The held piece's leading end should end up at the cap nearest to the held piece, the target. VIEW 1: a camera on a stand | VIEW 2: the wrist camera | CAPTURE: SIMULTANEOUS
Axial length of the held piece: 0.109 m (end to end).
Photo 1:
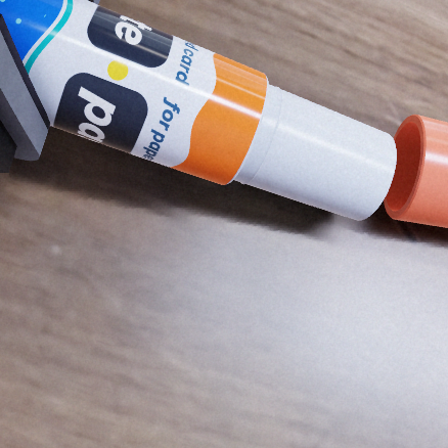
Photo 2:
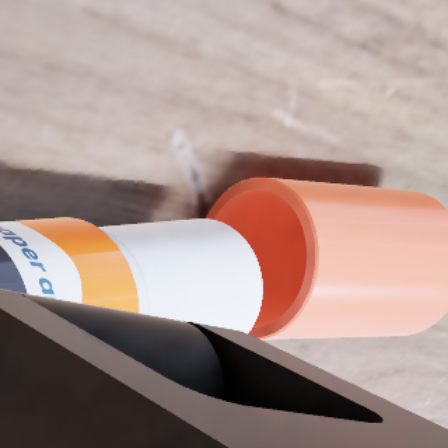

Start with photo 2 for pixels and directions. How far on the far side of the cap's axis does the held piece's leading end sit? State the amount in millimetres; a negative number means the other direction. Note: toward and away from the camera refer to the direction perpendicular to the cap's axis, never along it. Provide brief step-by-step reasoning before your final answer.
Photo 2: leading end at (204, 286), cap at (252, 258)
Photo 1: leading end at (371, 176), cap at (401, 166)
Let g be the gap along the axis, d the offset away from photo 2's camera, and s the offset downward in photo 2
s ≈ 4.4 mm
In photo 2 it looks 6.9 mm out along the axis: 0.69 g + 0.73 d - 0.01 s = 6.9
In photo 1 it looks 3.7 mm across the axis (down is positive): 0.92 d + 0.39 s = 3.7
Solving: g = 7.8 mm, d = 2.2 mm
Final answer: 2.2

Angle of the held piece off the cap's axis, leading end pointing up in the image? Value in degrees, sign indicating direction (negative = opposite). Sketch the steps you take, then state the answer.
Leading end at (204, 286)
20 mm back along its center line: (122, 298)
If it were straight, that would be at (102, 285)
The difference has a component of 12.5 px down in the image
At about 7.01 px/mm, that's 12.5 / 7.01 = 1.8 mm
Its rear end leans asin(1.8 / 20) = 5° that way, so its leading end points up in the image
Final answer: 5

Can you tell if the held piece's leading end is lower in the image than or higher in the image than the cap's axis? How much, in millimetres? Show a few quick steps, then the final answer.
Leading end at (204, 286), cap at (252, 258)
Gap along the axis ≈ 7.9 mm
Pushed straight in, it lands at (241, 286)
Its miss has a component of 28.1 px down in the image
Scale that way ≈ 6.46 px/mm
Offset = 28.1 / 6.46 = 4.3 mm
Final answer: 4.3 mm lower

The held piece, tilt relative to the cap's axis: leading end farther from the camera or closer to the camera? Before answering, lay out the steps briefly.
Leading end at (204, 286)
20 mm back along its center line: (122, 298)
If it were straight, that would be at (102, 285)
The difference has a component of 18.0 px closer to the camera
At about 4.6 px/mm, that's 18.0 / 4.6 = 3.9 mm
Its rear end leans asin(3.9 / 20) = 11° that way, so its leading end points farther from the camera
Final answer: farther

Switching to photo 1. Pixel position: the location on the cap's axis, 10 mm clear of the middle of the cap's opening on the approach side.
(361, 157)

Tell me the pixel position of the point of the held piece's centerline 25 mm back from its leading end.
(271, 139)

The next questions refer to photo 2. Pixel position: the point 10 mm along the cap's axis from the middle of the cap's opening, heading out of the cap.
(205, 257)

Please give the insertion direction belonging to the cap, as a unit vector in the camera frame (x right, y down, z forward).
[0.85, -0.02, 0.52]

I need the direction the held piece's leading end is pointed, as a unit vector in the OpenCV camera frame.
[0.73, -0.12, 0.67]

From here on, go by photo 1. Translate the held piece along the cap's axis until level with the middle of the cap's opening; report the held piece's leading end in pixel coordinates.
(403, 182)

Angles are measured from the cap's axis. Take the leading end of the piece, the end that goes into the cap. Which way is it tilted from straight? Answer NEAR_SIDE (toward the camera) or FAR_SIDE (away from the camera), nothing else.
FAR_SIDE

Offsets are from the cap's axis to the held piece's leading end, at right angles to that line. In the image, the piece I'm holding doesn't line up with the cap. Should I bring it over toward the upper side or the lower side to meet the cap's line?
upper
